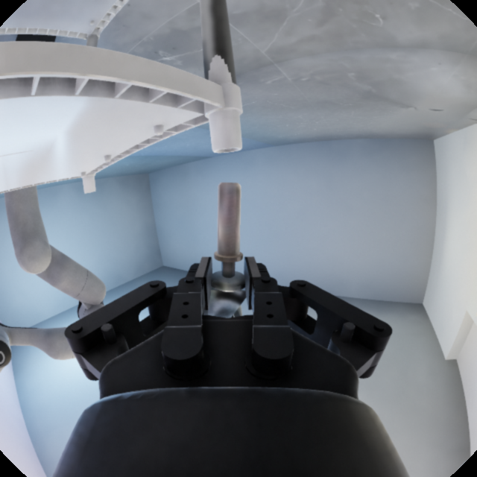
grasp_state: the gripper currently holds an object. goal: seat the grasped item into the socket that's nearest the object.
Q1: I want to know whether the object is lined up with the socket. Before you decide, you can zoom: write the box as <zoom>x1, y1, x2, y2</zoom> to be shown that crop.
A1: <zoom>140, 70, 310, 240</zoom>
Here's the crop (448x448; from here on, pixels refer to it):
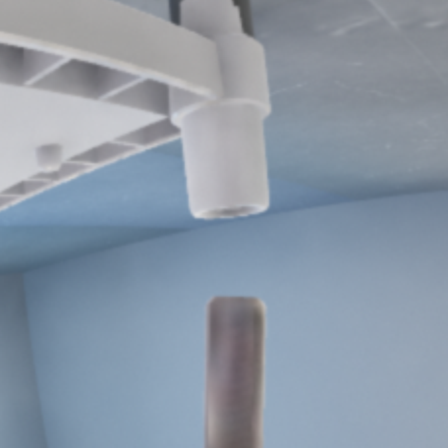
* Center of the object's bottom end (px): [236, 297]
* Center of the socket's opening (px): [230, 211]
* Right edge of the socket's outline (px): [260, 209]
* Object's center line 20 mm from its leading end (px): [233, 379]
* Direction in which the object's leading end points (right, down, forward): [0.04, -0.97, -0.23]
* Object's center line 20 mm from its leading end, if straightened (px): [244, 378]
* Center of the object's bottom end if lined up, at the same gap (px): [238, 297]

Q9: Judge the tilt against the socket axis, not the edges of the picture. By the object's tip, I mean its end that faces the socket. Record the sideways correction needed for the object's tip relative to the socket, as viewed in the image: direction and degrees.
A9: Left, 8°

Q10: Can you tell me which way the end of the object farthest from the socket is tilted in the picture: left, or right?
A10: Left

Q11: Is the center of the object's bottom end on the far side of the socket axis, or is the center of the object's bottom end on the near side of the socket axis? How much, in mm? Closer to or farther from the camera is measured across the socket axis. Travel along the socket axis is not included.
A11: Can't tell exactly from this view: probably between 15.0 mm to the near side and 1.0 mm to the near side. A closer look or another angle would help.
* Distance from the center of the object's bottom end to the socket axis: 8.2 mm
